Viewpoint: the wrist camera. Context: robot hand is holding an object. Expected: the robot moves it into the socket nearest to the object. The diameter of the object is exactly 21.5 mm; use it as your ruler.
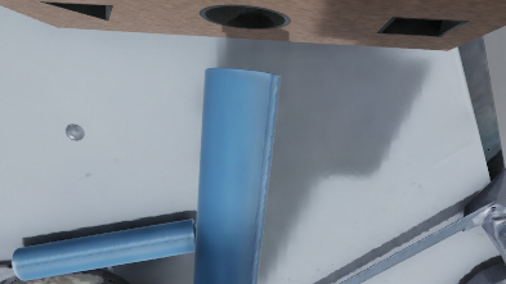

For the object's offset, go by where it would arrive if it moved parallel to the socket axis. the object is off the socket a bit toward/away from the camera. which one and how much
toward, 3.1 mm
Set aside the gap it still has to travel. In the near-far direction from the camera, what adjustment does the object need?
Move it farther from the camera.
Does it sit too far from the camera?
No.
